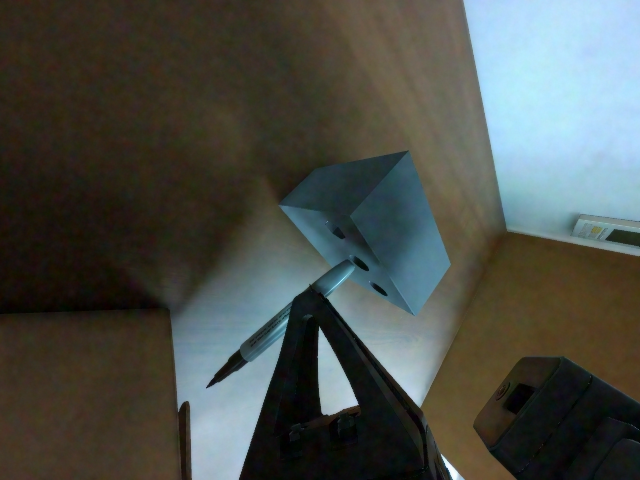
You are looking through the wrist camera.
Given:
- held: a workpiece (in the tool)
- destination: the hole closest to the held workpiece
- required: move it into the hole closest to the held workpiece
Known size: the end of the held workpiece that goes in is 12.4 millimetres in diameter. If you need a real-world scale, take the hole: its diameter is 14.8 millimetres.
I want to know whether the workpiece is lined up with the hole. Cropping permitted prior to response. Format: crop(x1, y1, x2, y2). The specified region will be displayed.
crop(300, 200, 400, 300)
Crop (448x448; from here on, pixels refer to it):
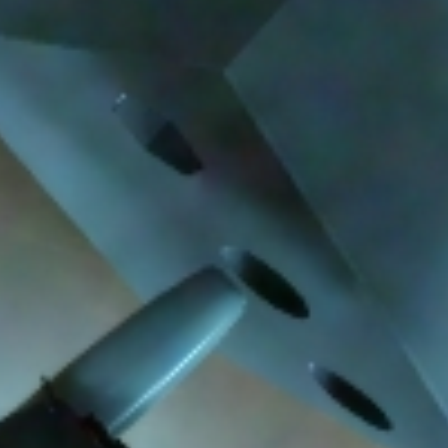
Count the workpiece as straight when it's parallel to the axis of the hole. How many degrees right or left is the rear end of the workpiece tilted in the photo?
9° left.
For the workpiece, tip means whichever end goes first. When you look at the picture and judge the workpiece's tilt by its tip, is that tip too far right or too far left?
The tip is too far right.
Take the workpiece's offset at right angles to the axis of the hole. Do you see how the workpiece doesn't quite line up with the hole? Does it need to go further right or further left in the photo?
It needs to go further right.
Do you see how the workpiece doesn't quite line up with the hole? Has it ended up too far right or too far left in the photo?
It's ended up too far left.
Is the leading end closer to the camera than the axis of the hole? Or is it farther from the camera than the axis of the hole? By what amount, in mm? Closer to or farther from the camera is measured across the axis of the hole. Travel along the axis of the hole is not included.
Hard to tell from this view: somewhere between 2.0 mm closer and 8.0 mm farther. A closer look or another angle would help.
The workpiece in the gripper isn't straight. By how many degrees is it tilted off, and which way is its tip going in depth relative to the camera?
14°, tip toward the camera
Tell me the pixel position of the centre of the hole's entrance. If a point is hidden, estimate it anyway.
[264, 282]
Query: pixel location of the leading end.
[232, 281]
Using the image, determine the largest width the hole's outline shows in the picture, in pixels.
110
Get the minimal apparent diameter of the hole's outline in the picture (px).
30
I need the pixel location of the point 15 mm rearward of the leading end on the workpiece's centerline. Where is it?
[150, 352]
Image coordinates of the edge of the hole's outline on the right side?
[308, 317]
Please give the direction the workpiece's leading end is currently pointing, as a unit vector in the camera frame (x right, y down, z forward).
[0.75, -0.66, -0.03]
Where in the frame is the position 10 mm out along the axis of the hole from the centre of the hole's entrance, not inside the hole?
[219, 337]
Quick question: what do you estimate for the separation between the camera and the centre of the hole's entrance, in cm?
12.8 cm
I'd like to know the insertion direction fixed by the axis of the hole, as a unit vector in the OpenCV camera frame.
[0.66, -0.72, 0.24]
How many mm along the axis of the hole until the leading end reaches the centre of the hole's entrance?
2.8 mm
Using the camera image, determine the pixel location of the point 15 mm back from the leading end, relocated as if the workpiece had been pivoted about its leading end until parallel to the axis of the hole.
[163, 364]
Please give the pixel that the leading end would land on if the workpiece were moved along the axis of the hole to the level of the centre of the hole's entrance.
[244, 266]
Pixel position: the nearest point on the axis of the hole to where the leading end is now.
[252, 297]
